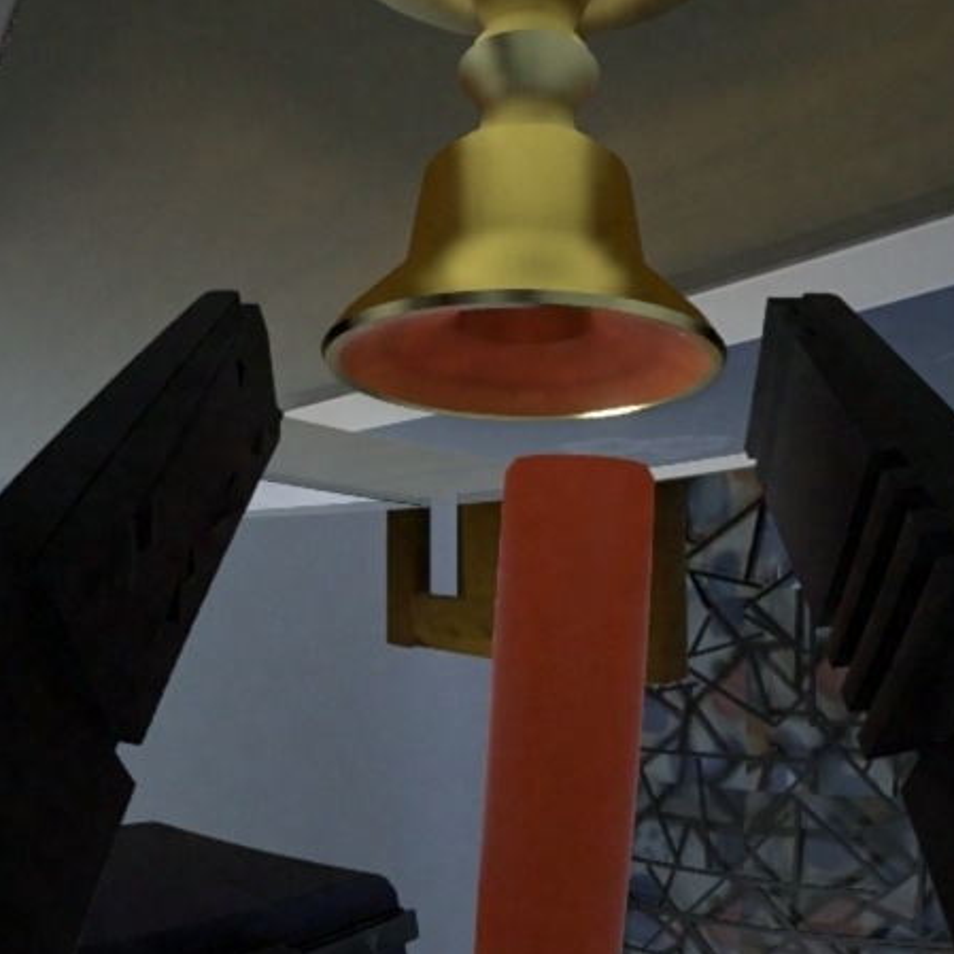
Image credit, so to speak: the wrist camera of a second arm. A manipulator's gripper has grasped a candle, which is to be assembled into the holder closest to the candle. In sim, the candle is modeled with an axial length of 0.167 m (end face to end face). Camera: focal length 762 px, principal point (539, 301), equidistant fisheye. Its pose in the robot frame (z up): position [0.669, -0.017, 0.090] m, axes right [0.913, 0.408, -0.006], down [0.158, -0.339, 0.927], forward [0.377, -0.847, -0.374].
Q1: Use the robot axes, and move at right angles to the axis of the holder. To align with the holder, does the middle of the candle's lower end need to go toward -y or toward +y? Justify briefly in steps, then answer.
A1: Move to the right ≈ -4.6 mm, along [0.91, 0.42, 0.00]
Move away from the viewer ≈ 5.2 mm, along [0.42, -0.91, 0.00]
y: -4.6 × 0.42 + 5.2 × -0.91 = -6.7 mm
Answer: -y
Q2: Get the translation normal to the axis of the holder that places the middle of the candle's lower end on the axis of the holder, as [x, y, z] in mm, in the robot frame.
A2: [-2.0, -6.7, 0.0]
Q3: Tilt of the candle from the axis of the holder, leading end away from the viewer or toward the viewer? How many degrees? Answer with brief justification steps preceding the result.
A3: If it were straight, the candle would be seen about 80° from end-on
It's seen about 82° from end-on
Its back end leans 82 - 80 = 2° away from the viewer, so its leading end points toward the viewer
Answer: Toward, 2°
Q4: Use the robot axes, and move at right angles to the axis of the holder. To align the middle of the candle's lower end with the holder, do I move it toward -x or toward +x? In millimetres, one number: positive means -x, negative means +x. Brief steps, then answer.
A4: Move to the right ≈ -4.6 mm, along [0.91, 0.42, 0.00]
Move away from the viewer ≈ 5.2 mm, along [0.42, -0.91, 0.00]
x: -4.6 × 0.91 + 5.2 × 0.42 = -2.0 mm
Answer: 2.0
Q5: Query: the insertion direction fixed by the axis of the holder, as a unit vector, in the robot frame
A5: [0.00, 0.00, -1.00]
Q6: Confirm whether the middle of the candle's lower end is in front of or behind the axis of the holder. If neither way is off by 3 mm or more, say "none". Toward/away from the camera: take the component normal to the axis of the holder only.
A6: In front
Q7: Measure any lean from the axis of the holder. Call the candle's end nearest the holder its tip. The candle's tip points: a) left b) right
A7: b
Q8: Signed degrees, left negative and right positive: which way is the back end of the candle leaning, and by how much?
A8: -3°
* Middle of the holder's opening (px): (523, 376)
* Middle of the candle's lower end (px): (580, 464)
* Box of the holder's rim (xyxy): [346, 312, 701, 416]
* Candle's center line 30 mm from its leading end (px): (556, 841)
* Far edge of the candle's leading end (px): (578, 474)
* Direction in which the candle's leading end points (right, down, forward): [0.06, -0.94, 0.34]
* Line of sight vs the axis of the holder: 74°
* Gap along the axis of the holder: 8.7 mm
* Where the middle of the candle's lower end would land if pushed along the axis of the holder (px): (579, 358)
